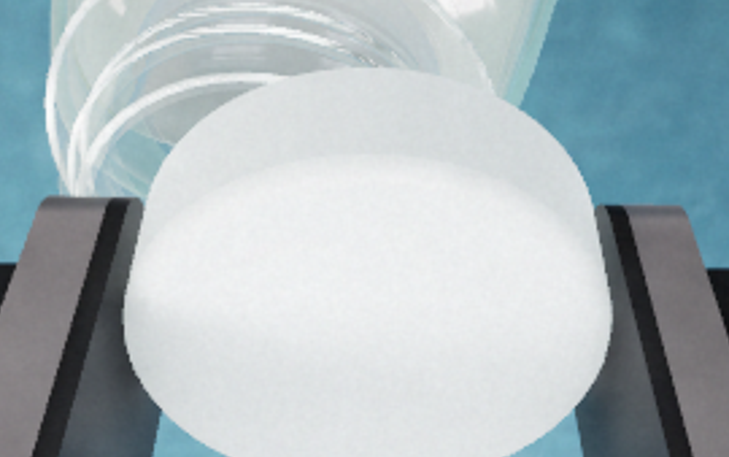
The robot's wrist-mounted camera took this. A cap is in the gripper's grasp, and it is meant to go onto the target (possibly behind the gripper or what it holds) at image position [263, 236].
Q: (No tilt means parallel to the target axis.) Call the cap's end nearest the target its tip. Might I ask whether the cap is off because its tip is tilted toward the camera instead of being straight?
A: Yes
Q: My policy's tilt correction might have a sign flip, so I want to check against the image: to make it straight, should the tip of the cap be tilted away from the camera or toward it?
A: The tip should be tilted away from the camera.
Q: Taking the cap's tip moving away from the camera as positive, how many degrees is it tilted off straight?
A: -4.8°
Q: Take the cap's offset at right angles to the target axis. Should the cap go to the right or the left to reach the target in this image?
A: The left
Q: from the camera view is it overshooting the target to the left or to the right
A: to the right
